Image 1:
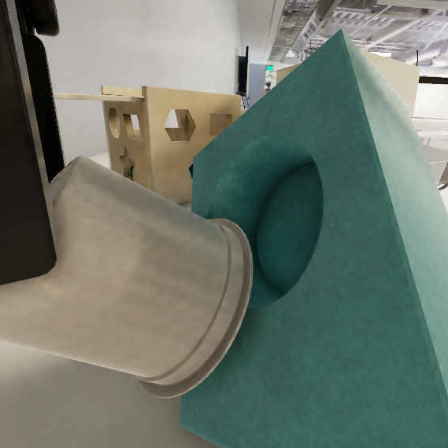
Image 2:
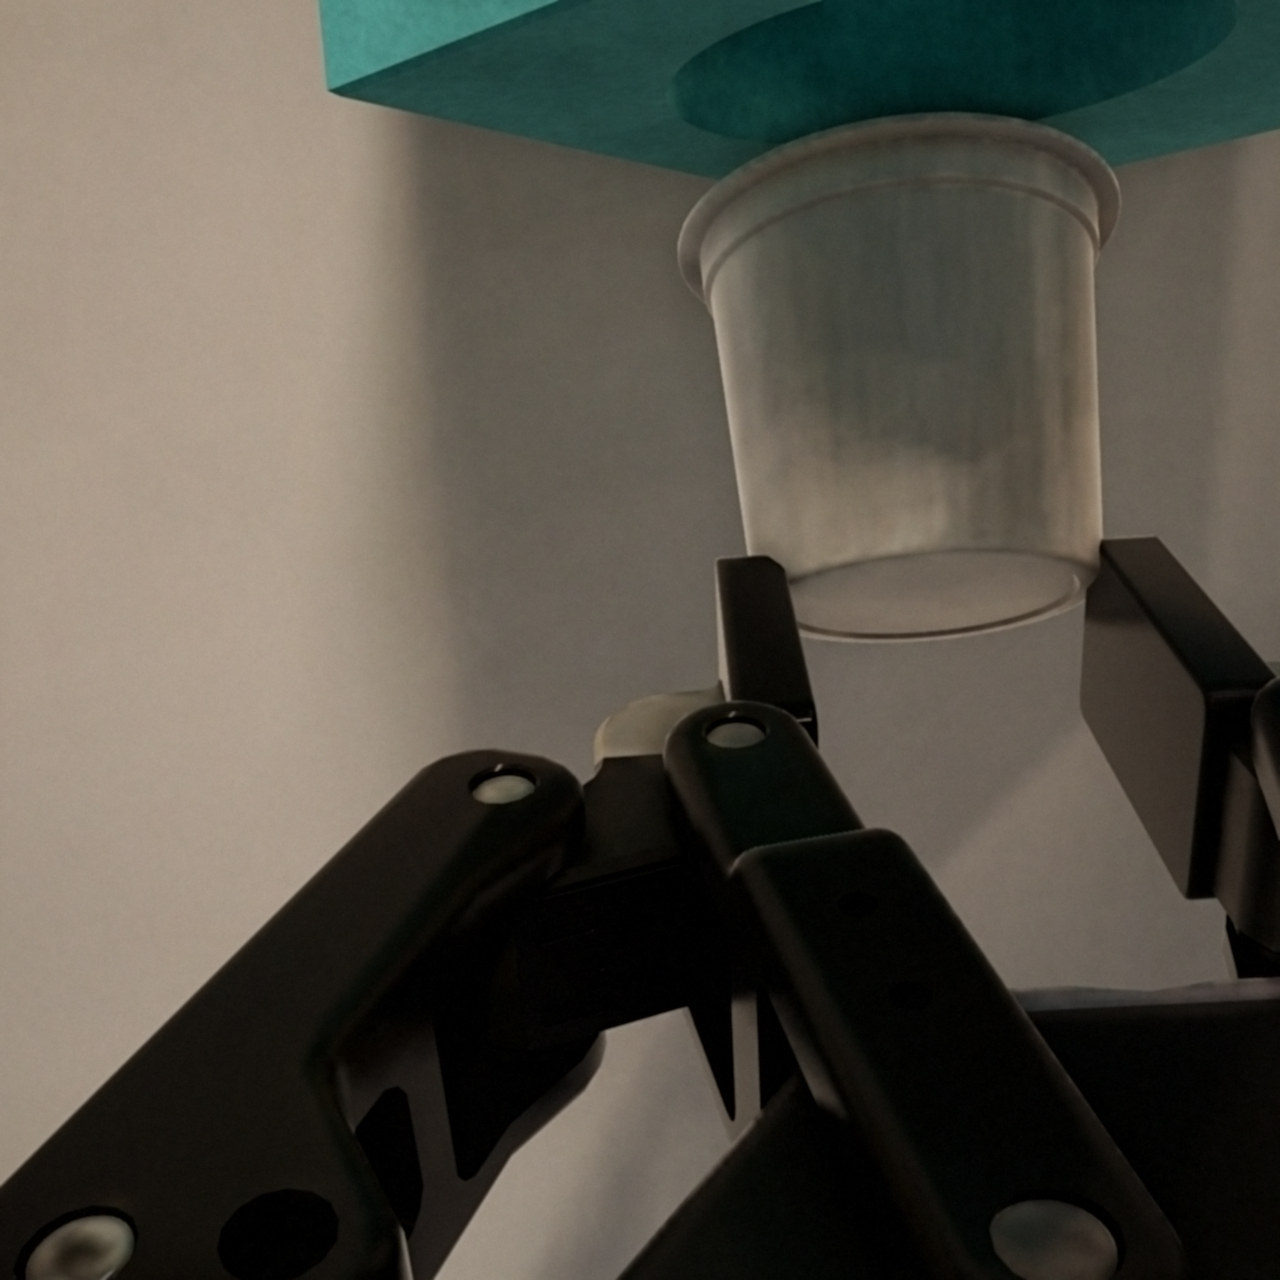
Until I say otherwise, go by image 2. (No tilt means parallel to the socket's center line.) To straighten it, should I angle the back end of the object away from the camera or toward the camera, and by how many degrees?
Away from the camera, 18 degrees

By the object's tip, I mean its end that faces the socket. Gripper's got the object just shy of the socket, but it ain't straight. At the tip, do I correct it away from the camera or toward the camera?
Toward

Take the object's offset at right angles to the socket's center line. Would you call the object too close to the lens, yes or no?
No

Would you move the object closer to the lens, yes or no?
Yes

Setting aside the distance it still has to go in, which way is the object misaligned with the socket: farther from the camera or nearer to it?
Farther

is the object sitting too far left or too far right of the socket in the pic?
too far left

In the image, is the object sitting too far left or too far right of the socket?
Left
